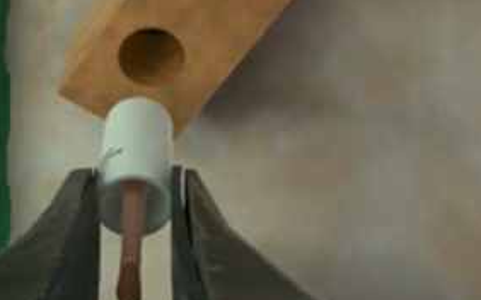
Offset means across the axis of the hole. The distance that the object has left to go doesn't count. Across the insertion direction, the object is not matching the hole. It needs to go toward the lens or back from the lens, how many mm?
Toward the lens, 4.5 mm.
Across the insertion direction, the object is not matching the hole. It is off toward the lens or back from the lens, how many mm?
Back from the lens, 4.5 mm.
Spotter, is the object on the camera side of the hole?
No
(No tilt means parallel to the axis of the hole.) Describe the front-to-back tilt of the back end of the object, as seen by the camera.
Leaning toward the camera
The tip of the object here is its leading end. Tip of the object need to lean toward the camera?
Yes
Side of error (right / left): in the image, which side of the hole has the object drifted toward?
Left
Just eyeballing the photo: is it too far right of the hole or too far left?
It's too far left.
